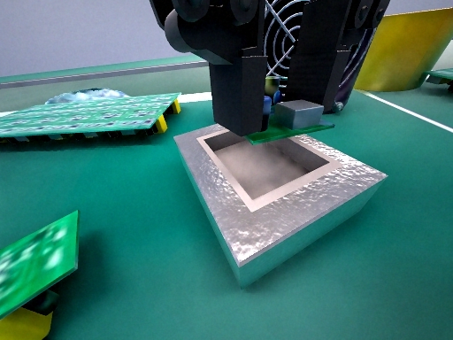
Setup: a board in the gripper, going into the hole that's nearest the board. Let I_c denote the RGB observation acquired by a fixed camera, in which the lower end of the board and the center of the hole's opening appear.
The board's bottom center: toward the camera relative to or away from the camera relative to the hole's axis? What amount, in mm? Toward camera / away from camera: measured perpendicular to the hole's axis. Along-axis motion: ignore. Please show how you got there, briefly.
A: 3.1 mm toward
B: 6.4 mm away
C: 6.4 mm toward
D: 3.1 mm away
Bottom at (262, 116), hole at (256, 149)
Gap along the axis ≈ 14.3 mm
Pushed straight in, it lands at (260, 142)
Its miss has a component of 6.7 px away from the camera
Scale that way ≈ 1.04 px/mm
Offset = 6.7 / 1.04 = 6.4 mm
So: B
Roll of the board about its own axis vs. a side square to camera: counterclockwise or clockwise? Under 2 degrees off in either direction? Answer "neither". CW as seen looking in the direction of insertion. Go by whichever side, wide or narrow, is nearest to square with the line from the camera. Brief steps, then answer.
Across its bottom, its midline runs from (226, 122) to (293, 111)
Square to the camera, that would run from (225, 115) to (302, 118)
So it's rolled about 33° counterclockwise
So: counterclockwise
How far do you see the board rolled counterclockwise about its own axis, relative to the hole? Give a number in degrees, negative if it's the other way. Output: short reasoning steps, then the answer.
Across its bottom, its midline runs from (226, 122) to (293, 111)
Matched to the hole, that would run from (228, 123) to (290, 110)
So it's rolled about 6° clockwise
So: -6
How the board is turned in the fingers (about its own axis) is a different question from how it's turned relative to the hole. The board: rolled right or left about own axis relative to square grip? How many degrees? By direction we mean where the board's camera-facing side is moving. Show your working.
Across its bottom, its midline runs from (226, 122) to (293, 111)
Square in the fingers, that would run from (230, 124) to (288, 110)
So it's rolled about 10° left
So: left, 10 degrees
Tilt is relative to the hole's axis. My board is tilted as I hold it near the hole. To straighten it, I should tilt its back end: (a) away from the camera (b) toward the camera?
b
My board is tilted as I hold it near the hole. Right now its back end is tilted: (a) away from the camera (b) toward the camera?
a
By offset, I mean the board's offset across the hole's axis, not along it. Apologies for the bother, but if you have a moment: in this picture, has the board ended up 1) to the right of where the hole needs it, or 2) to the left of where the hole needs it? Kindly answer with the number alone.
1
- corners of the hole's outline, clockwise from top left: (203, 139), (259, 121), (330, 162), (252, 200)
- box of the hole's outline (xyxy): [203, 121, 330, 200]
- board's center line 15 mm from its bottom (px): (265, 80)
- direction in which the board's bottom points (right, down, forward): [0.03, 0.80, 0.60]
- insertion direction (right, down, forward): [0.09, 0.75, 0.65]
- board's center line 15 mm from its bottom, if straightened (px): (264, 81)
